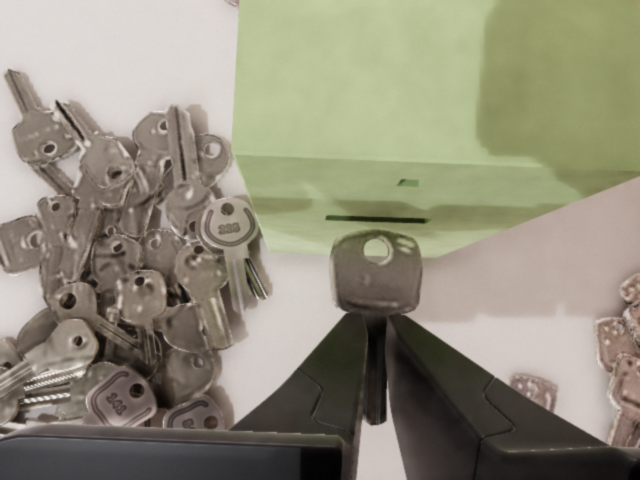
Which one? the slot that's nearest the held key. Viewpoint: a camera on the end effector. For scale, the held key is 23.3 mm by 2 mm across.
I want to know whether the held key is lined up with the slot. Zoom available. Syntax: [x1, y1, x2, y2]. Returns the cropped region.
[190, 140, 530, 480]
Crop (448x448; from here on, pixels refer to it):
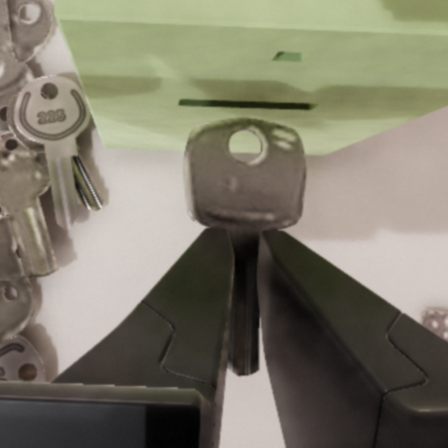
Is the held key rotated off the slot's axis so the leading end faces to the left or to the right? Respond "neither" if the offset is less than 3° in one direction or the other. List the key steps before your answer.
Leading end at (245, 118)
30 mm back along its center line: (243, 278)
If it were straight, that would be at (245, 278)
The difference has a component of 2.0 px to the left
At about 5.49 px/mm, that's 2.0 / 5.49 = 0.4 mm
Its back end leans asin(0.4 / 30) = 1° that way, so its leading end points to the right
Final answer: neither
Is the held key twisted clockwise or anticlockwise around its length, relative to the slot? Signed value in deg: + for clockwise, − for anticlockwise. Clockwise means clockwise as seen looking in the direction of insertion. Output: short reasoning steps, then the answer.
Across its leading end, its midline runs from (203, 116) to (288, 120)
Matched to the slot, that would run from (203, 116) to (287, 120)
So it's rolled about 1° anticlockwise
Final answer: -1
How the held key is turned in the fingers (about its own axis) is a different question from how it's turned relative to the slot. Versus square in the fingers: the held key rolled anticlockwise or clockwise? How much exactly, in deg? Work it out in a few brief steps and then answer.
Across its leading end, its midline runs from (203, 116) to (288, 120)
Square in the fingers, that would run from (203, 116) to (288, 119)
So it's rolled about 2° clockwise
Final answer: clockwise, 2°
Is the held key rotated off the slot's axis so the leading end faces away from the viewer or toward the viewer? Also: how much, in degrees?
away, 2°
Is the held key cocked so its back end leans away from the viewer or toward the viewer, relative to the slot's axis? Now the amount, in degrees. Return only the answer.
toward, 2°
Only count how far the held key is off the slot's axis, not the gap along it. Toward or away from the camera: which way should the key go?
Away from the camera
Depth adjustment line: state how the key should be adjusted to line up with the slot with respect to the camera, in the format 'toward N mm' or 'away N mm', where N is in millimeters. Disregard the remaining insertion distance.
away 4.4 mm
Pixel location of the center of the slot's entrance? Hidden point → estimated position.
(247, 104)
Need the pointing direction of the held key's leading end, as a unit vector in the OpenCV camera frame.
[0.04, -0.98, 0.19]
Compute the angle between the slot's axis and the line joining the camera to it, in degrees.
78°
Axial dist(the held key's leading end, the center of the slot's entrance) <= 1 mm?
no
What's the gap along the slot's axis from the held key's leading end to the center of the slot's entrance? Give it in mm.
3.6 mm
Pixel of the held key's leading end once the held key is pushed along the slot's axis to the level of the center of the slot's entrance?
(245, 100)
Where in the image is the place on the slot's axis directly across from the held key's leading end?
(247, 122)
